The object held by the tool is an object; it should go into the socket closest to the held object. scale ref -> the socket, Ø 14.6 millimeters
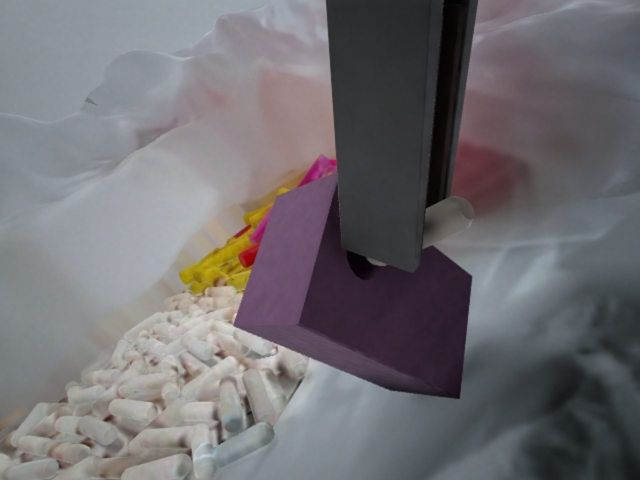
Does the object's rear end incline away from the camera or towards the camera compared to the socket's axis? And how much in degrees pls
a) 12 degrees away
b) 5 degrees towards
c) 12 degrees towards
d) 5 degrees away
b
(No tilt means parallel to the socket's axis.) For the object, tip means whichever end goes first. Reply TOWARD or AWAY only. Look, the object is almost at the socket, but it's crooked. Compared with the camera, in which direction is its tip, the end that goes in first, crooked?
AWAY
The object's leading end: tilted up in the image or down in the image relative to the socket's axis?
Down
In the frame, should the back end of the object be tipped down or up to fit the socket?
down
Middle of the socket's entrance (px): [364, 254]
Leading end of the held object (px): [371, 253]
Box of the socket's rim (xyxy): [346, 229, 381, 280]
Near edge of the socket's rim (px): [346, 257]
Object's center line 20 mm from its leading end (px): [424, 228]
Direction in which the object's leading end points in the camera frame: [-0.56, 0.33, 0.76]
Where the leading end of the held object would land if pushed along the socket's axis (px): [365, 254]
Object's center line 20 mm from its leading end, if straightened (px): [432, 242]
